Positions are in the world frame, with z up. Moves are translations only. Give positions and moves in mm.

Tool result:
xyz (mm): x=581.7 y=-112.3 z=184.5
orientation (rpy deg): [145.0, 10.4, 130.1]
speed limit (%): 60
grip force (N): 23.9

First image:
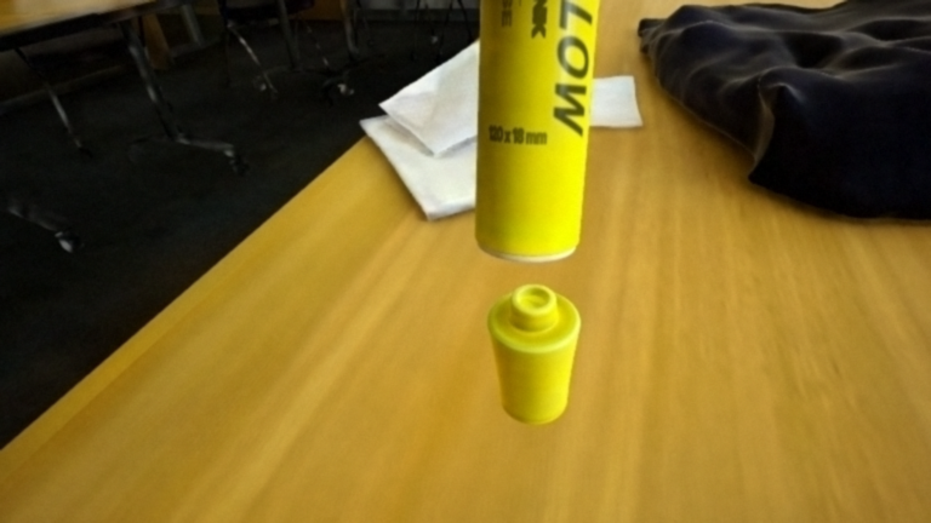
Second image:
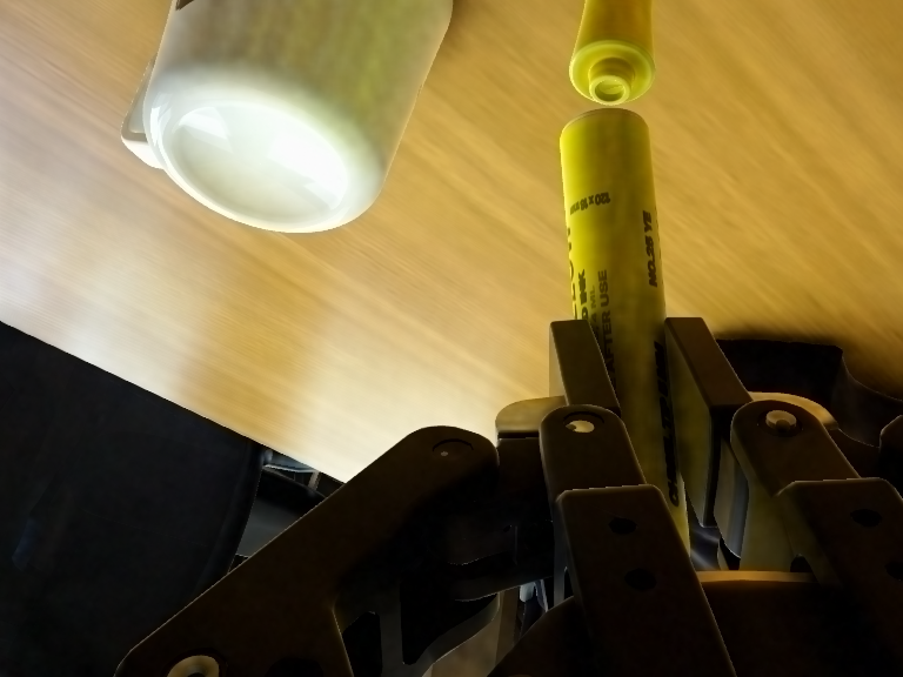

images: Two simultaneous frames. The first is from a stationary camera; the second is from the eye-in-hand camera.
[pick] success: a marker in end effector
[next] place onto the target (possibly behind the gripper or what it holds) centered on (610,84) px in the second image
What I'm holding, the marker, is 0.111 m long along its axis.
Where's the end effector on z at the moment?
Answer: 184.5 mm
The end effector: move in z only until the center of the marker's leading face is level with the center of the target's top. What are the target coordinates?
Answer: x=581.7 y=-112.3 z=169.2
